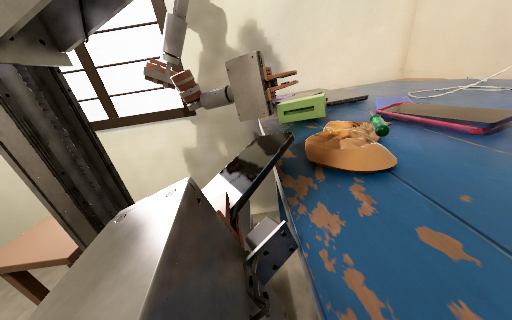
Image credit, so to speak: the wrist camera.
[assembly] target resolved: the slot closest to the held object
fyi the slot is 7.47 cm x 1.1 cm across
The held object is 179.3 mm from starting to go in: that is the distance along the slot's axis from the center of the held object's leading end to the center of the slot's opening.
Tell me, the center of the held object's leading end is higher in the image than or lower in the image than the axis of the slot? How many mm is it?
Unclear from this view: probably between 5.0 mm higher and 6.0 mm lower. I'd look again from closer, or from another side.
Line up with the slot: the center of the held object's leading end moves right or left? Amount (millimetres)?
Unclear from this view: somewhere between 5.0 mm left and 6.0 mm right. I'd look again from closer, or from another side.
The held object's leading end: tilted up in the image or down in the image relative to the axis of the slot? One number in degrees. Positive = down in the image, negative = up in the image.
-13
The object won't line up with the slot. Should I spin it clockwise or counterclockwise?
Spin it 6° clockwise.
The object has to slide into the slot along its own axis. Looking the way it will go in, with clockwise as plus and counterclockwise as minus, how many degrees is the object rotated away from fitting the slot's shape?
-6°
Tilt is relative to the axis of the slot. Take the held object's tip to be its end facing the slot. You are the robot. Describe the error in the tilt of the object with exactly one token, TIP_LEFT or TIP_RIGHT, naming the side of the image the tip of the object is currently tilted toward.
TIP_RIGHT
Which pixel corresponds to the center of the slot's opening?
[298, 111]
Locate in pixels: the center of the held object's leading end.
[276, 136]
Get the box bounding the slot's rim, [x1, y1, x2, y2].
[283, 105, 314, 115]
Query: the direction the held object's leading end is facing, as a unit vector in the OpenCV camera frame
[0.54, -0.59, 0.61]
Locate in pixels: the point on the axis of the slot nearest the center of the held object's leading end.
[275, 136]
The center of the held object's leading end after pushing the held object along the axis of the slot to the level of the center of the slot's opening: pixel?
[298, 111]
